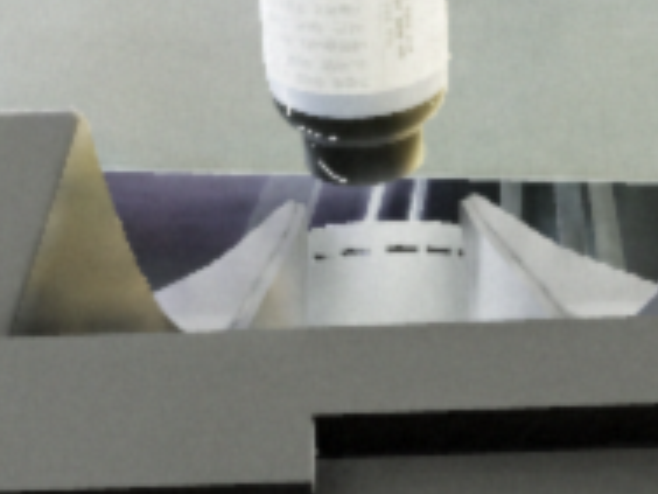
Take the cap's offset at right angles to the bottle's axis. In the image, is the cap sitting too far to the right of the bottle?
Yes

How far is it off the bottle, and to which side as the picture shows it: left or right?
2 mm to the right

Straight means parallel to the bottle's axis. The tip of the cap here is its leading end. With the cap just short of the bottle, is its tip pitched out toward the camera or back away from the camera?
Back away from the camera
